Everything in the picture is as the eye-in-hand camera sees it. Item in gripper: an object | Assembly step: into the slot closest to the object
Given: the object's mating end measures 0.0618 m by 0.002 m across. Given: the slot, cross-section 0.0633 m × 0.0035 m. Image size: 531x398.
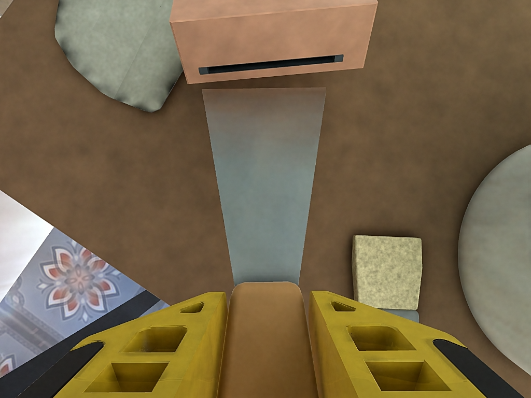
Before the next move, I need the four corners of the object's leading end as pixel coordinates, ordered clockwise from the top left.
(202, 88), (326, 86), (325, 90), (202, 92)
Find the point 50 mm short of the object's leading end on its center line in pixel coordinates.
(265, 166)
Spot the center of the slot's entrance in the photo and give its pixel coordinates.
(271, 64)
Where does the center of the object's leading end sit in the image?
(264, 89)
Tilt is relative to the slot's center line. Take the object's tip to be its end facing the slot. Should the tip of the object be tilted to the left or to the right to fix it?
The tip should be tilted to the left.
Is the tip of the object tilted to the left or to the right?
The tip is tilted to the right.
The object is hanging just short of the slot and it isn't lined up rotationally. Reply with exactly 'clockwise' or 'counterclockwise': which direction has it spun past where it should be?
clockwise
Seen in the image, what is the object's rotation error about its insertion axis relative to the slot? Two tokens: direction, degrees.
clockwise 2
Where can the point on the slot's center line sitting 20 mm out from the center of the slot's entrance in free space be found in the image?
(275, 89)
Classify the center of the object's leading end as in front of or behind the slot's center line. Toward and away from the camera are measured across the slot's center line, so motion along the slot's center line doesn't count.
Behind
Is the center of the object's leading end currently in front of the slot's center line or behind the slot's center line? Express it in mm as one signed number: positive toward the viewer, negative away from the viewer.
-7.0
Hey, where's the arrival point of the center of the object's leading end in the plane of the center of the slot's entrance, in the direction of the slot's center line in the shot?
(262, 78)
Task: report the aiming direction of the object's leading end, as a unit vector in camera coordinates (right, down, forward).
[-0.01, -0.82, 0.57]
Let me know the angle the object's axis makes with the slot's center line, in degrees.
4°
